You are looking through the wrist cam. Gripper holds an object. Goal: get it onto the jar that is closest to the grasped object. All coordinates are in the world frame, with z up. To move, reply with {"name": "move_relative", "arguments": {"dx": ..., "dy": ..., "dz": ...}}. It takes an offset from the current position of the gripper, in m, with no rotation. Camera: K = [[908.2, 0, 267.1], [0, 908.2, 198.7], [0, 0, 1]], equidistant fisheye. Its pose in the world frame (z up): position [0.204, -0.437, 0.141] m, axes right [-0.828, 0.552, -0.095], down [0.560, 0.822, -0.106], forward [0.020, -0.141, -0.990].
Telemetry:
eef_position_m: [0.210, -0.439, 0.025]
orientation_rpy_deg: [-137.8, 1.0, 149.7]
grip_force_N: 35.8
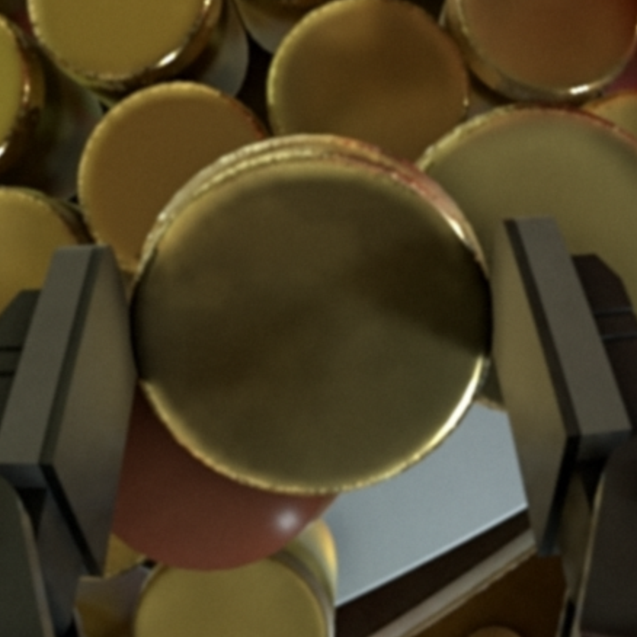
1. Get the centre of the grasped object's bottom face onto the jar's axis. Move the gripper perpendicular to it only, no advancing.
{"name": "move_relative", "arguments": {"dx": 0.027, "dy": 0.007, "dz": 0.000}}
